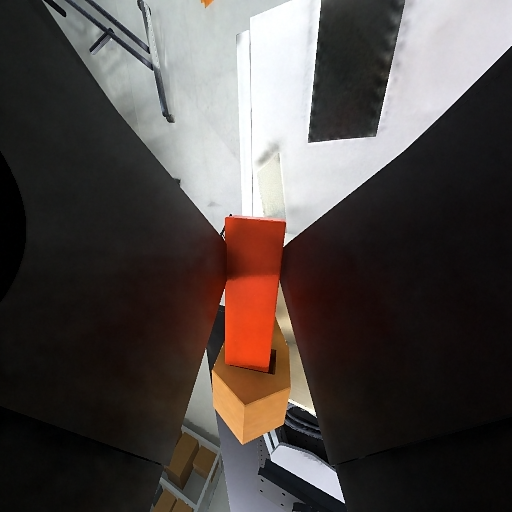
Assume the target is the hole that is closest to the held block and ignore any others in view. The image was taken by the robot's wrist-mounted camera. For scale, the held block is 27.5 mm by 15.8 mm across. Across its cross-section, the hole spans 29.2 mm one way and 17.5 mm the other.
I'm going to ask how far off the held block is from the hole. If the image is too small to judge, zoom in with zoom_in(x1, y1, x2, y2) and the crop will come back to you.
zoom_in(150, 240, 340, 430)
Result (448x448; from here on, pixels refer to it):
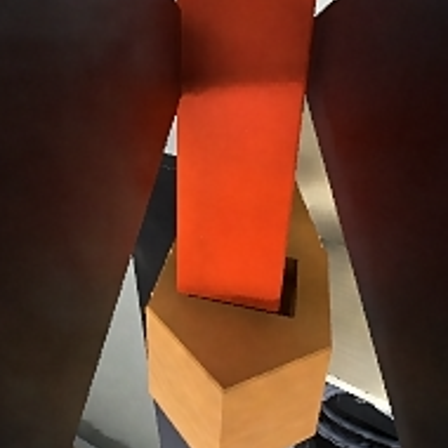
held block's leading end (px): (232, 275)
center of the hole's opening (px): (245, 276)
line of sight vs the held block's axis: 39°
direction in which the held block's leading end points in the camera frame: [-0.06, 0.95, 0.32]
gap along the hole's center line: 0.6 mm
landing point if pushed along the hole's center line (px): (232, 277)

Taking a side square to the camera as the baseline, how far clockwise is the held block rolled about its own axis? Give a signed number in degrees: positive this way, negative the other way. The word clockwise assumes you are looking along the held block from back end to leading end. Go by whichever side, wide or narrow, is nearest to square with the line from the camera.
8

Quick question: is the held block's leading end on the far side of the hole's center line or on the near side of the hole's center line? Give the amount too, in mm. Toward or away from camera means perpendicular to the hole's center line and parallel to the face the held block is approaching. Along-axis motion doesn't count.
near side, 0.7 mm

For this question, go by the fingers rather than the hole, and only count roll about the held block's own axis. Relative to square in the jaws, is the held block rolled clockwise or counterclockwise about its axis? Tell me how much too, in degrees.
clockwise, 10°

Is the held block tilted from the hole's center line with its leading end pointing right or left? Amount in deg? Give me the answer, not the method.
0°

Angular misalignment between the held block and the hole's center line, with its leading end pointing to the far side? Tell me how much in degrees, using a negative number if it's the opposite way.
-1

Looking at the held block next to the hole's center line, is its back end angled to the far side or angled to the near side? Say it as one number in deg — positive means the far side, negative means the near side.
1

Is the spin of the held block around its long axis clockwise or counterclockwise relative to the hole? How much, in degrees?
0°
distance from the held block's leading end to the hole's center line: 3.7 mm
